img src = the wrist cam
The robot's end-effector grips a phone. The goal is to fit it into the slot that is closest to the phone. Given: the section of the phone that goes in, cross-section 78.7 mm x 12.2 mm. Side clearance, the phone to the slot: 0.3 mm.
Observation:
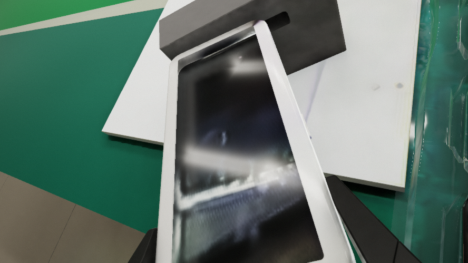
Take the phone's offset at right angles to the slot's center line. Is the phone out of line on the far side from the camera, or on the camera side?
On the camera side, 4.8 mm.
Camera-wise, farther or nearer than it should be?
Nearer
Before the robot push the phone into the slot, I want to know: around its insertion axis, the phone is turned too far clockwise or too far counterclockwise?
Too far clockwise
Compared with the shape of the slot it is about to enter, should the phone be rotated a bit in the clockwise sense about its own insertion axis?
No
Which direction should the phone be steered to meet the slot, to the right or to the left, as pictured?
It should be steered to the right.
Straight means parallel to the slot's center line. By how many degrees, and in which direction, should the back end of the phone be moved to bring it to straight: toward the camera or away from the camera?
8°, away from the camera
